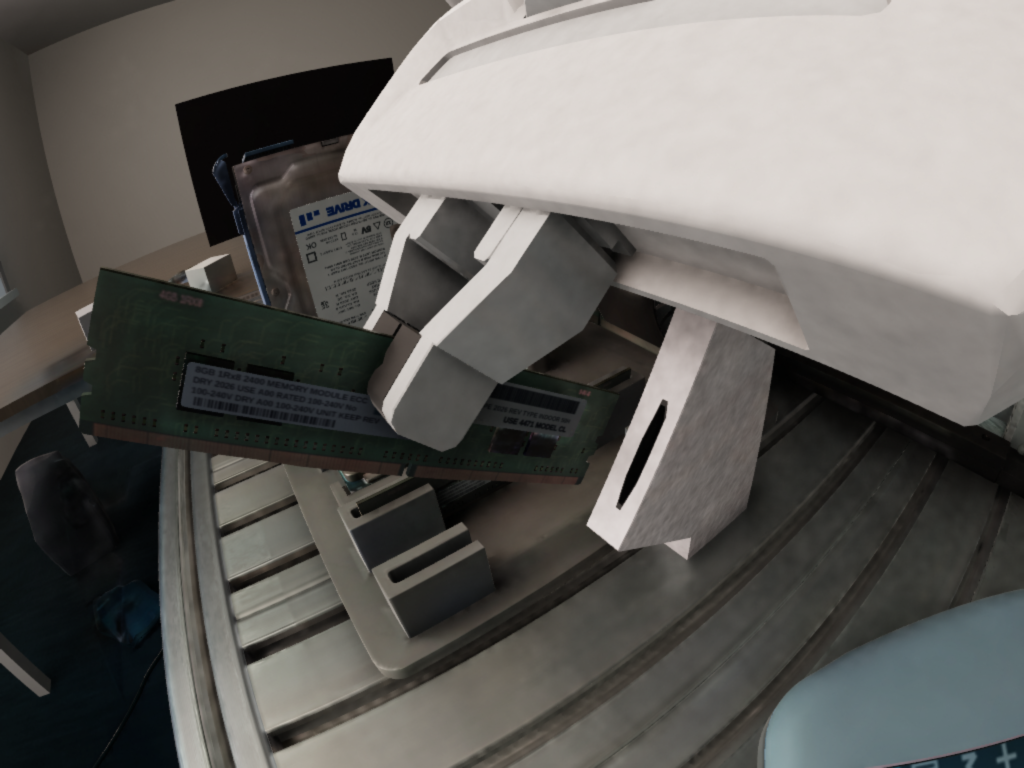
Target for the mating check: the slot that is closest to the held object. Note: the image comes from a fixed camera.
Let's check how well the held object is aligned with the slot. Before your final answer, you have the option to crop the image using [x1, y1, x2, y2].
[200, 188, 780, 768]
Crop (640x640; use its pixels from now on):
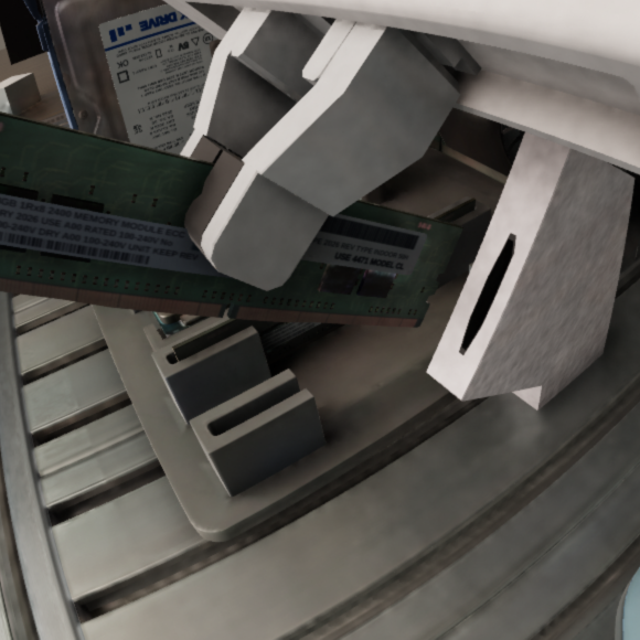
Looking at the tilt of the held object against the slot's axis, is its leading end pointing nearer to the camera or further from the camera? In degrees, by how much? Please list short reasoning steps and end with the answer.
Leading end at (439, 277)
50 mm back along its center line: (291, 255)
If it were straight, that would be at (289, 263)
The difference has a component of 1.7 px nearer to the camera
At about 2.64 px/mm, that's 1.7 / 2.64 = 0.6 mm
Its rear end leans asin(0.6 / 50) = 1° that way, so its leading end points further from the camera
Answer: 1 degree further
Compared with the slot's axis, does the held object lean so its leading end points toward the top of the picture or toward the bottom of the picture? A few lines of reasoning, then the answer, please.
Leading end at (439, 277)
50 mm back along its center line: (291, 255)
If it were straight, that would be at (289, 263)
The difference has a component of 7.6 px toward the top of the picture
At about 4.65 px/mm, that's 7.6 / 4.65 = 1.6 mm
Its rear end leans asin(1.6 / 50) = 2° that way, so its leading end points toward the bottom of the picture
Answer: down
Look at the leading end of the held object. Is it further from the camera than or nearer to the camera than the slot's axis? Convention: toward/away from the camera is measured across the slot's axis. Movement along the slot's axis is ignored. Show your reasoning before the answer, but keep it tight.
Leading end at (439, 277), slot at (487, 296)
Gap along the axis ≈ 1.0 mm
Pushed straight in, it lands at (442, 277)
Its miss has a component of 46.6 px further from the camera
Scale that way ≈ 2.95 px/mm
Offset = 46.6 / 2.95 = 15.8 mm
Answer: further
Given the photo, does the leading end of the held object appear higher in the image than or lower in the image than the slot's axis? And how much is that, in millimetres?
4.1 mm higher
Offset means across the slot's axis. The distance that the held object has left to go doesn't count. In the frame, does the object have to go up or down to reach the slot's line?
It has to go down in the frame.
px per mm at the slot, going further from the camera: 3.1
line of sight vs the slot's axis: 35 degrees
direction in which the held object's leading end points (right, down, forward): [0.75, 0.17, 0.64]
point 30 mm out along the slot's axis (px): (408, 292)
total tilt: 2 degrees
